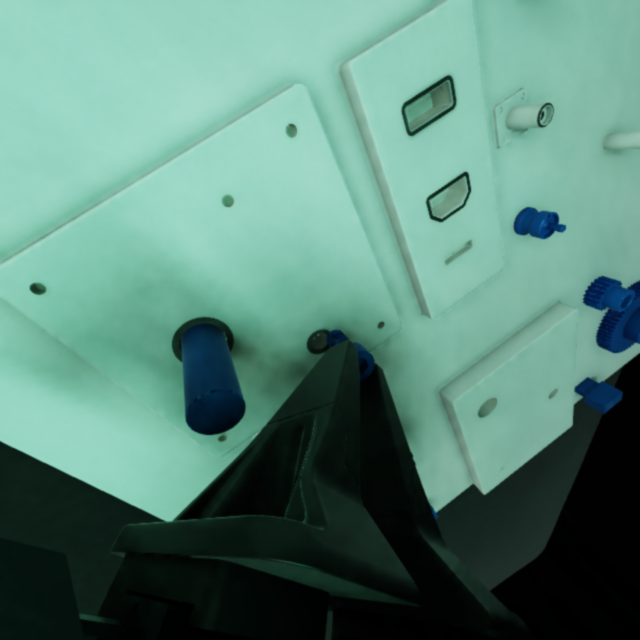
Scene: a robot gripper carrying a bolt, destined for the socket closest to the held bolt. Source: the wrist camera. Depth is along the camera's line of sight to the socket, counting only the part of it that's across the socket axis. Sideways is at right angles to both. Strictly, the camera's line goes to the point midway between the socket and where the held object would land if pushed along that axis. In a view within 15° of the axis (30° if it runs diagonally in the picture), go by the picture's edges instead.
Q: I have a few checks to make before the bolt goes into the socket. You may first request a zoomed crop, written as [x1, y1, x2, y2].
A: [280, 280, 380, 380]
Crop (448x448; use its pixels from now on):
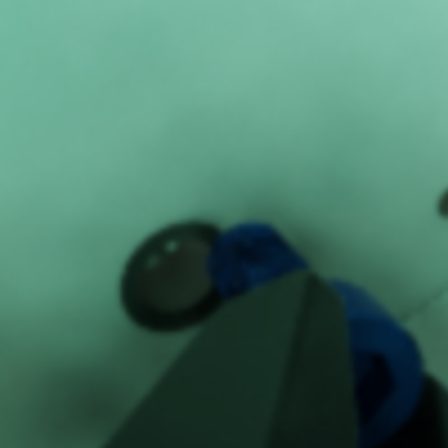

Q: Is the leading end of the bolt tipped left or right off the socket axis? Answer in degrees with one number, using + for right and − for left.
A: 1

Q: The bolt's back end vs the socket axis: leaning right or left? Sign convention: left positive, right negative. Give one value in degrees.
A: 1

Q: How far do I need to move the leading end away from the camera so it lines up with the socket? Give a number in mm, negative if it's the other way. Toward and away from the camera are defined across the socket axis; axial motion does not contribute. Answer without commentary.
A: 0.0

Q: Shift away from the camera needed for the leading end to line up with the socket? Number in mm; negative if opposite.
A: 0.0

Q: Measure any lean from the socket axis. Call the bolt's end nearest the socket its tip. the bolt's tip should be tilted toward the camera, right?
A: yes

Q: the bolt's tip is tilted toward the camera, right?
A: no

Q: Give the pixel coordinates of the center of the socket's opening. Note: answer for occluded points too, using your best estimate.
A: (179, 278)

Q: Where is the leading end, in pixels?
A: (245, 257)

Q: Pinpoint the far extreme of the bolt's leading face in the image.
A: (268, 286)

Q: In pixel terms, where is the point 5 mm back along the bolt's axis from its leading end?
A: (261, 277)

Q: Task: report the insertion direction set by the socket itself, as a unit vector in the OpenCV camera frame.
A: [-0.38, -0.43, 0.82]

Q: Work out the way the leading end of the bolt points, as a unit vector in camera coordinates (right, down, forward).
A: [-0.26, -0.32, 0.91]

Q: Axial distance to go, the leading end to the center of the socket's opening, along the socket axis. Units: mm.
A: 4.3 mm

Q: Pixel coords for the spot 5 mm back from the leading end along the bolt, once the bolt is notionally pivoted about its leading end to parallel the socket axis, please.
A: (267, 282)

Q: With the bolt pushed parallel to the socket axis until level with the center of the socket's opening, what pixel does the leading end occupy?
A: (227, 237)
